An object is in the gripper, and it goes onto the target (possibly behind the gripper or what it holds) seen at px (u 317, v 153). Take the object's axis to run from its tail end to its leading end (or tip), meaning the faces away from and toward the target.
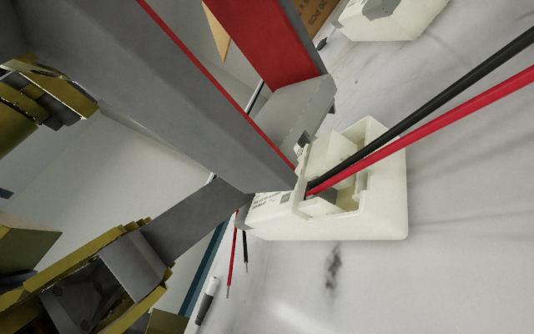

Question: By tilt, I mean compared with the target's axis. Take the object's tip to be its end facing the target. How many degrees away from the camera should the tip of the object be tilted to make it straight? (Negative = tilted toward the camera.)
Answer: -19°
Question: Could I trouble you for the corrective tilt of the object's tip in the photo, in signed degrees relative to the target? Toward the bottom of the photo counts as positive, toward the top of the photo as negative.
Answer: -20°
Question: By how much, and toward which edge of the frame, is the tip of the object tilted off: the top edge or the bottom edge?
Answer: 20° toward the bottom edge
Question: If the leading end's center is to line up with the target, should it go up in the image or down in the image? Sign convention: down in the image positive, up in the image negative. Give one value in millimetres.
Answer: -1.9
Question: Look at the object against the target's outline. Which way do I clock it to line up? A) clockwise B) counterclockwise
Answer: B
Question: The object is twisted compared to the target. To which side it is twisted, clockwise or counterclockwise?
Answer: Clockwise
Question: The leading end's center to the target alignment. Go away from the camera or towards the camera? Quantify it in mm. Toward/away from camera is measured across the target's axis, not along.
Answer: Towards, 2.8 mm
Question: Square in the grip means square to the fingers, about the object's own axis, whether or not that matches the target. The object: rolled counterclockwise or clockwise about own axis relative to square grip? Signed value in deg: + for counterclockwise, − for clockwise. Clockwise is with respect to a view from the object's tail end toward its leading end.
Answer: -12
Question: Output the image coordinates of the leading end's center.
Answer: [296, 145]
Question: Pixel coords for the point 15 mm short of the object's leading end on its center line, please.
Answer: [277, 117]
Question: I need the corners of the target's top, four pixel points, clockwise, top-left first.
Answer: [312, 141], [332, 127], [324, 168], [303, 178]
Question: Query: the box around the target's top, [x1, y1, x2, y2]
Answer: [303, 127, 332, 178]
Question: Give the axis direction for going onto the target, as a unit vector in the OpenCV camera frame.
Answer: [0.85, 0.46, 0.25]
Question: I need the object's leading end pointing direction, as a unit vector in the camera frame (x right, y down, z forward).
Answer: [0.55, 0.61, 0.57]
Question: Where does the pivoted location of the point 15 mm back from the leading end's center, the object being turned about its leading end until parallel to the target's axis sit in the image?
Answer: [265, 126]
